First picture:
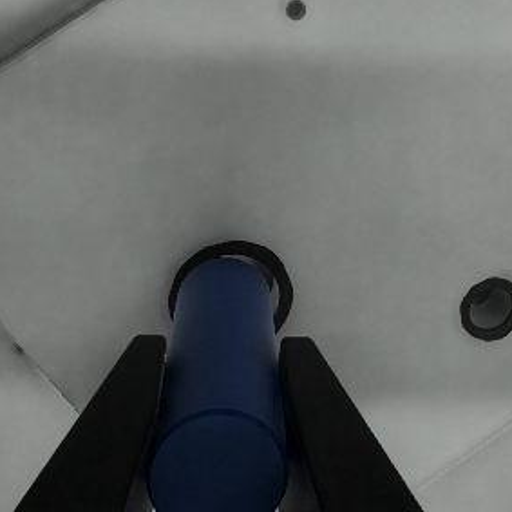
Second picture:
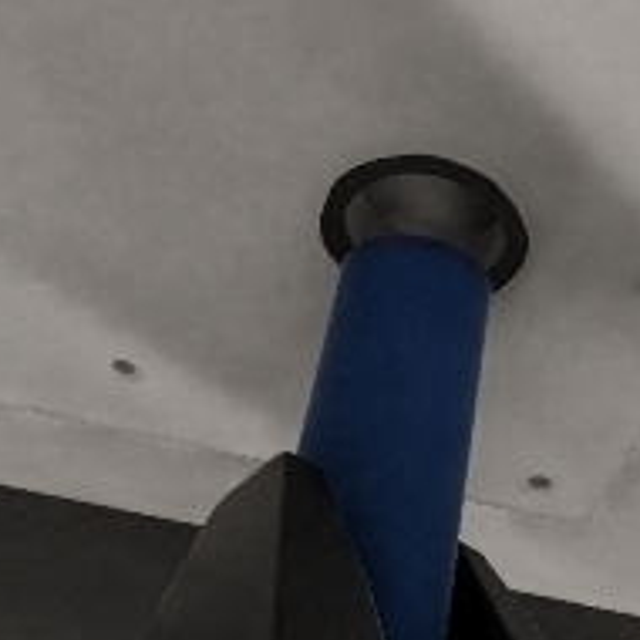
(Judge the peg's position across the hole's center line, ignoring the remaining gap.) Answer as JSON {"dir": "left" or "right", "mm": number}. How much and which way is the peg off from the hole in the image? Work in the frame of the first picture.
{"dir": "left", "mm": 1.2}

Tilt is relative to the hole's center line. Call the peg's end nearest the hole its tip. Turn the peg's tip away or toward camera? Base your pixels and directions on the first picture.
toward

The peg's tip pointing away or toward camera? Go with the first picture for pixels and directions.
away

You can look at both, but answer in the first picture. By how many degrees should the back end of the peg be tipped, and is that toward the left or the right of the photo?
3.7°, toward the right.

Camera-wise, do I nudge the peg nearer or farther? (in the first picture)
farther

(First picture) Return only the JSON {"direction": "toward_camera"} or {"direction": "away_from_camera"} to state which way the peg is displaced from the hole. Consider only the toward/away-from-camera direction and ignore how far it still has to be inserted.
{"direction": "toward_camera"}

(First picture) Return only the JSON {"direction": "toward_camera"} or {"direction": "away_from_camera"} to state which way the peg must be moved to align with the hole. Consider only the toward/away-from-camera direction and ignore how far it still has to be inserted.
{"direction": "away_from_camera"}
